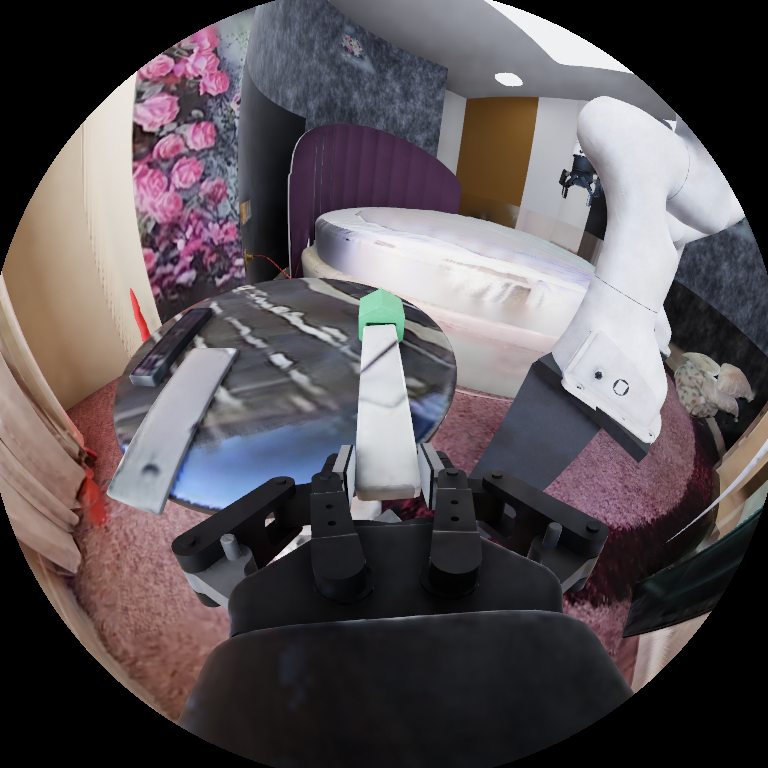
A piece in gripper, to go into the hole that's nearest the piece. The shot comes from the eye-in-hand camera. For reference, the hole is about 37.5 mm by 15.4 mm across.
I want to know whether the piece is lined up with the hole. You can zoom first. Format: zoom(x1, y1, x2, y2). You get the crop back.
zoom(290, 300, 430, 440)
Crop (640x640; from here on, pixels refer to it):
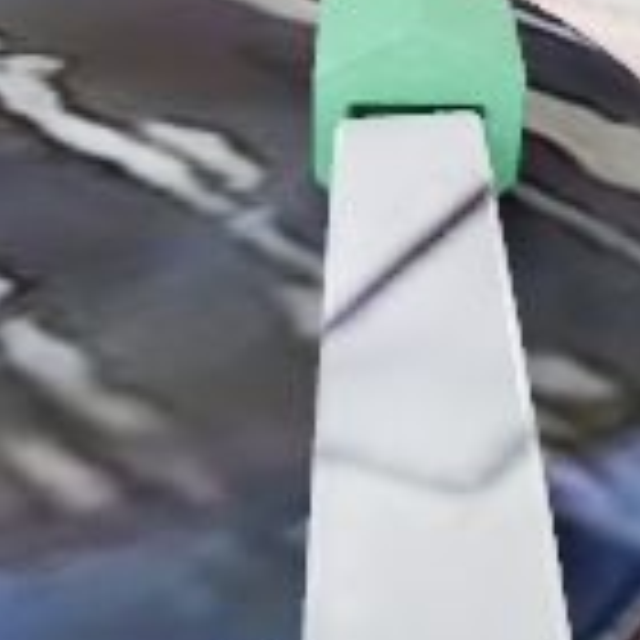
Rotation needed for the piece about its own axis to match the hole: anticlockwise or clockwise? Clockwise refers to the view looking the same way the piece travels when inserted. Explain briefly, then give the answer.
Across its leading end, its midline runs from (341, 142) to (477, 132)
Matched to the hole, that would run from (340, 135) to (477, 138)
So it's rolled about 6° anticlockwise
Answer: clockwise
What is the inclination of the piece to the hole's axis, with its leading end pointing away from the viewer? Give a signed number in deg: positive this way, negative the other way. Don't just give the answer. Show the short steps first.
If it were straight, the piece would be seen about 30° from end-on
It's seen about 24° from end-on
Its tail end leans 30 - 24 = 6° toward the viewer, so its leading end points away from the viewer
Answer: 6
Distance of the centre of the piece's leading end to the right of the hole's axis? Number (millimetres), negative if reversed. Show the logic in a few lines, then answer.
Leading end at (409, 137), hole at (418, 129)
Gap along the axis ≈ 3.6 mm
Pushed straight in, it lands at (409, 130)
Its miss has a component of 9.4 px to the left
Scale that way ≈ 3.93 px/mm
Offset = 9.4 / 3.93 = 2.4 mm
Answer: -2.4
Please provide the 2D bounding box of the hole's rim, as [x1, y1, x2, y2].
[344, 102, 493, 156]
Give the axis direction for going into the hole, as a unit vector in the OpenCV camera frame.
[-0.04, -0.66, 0.75]
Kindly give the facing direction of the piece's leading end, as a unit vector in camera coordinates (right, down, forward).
[-0.04, -0.58, 0.82]
